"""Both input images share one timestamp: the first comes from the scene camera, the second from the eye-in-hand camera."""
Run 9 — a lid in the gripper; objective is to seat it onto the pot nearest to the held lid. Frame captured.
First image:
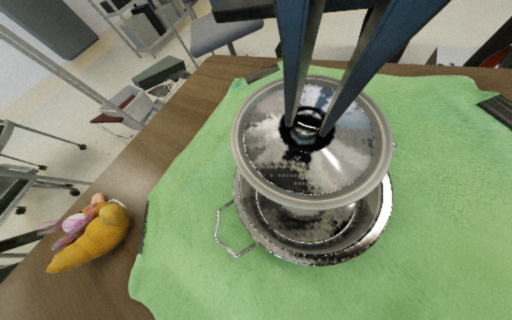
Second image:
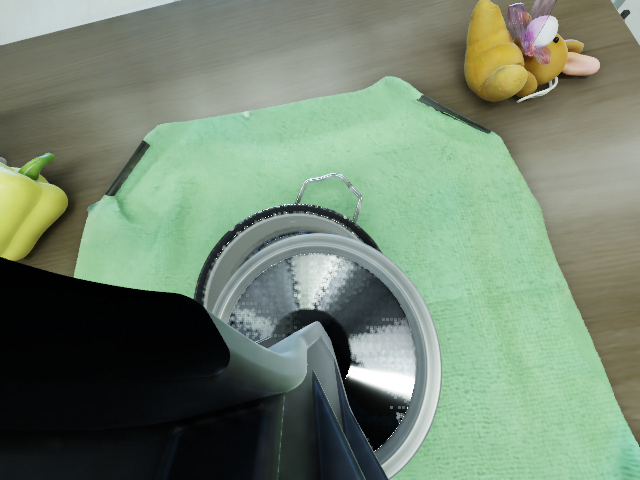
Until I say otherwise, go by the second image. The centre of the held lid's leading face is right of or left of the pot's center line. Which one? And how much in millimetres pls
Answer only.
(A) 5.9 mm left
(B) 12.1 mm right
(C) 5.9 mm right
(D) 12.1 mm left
B
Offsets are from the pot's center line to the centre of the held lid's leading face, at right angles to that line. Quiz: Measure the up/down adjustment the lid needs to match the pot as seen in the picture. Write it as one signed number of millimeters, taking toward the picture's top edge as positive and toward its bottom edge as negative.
+22.2 mm
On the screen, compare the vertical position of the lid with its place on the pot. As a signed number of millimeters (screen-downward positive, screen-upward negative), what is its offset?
+22.2 mm
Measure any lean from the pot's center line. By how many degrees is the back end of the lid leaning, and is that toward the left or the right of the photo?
9.8°, toward the left.
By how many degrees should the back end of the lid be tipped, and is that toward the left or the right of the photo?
9.8°, toward the right.
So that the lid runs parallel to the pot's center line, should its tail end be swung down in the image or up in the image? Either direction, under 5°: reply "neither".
neither
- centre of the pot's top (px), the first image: (301, 176)
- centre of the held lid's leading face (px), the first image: (304, 131)
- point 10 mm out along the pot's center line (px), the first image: (301, 171)
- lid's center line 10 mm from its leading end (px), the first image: (307, 122)
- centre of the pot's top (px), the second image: (291, 299)
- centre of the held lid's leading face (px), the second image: (311, 351)
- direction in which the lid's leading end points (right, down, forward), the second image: [0.27, 0.24, 0.93]
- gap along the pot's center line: 16.2 mm
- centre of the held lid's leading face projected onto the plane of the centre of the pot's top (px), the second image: (315, 348)
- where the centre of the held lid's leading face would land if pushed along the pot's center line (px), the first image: (304, 145)
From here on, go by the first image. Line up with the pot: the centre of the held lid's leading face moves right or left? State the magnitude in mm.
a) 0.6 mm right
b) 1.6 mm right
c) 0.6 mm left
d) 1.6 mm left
d
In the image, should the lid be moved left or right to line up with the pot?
Left
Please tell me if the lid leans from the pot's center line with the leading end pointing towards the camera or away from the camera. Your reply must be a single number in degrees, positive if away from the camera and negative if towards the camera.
4.3
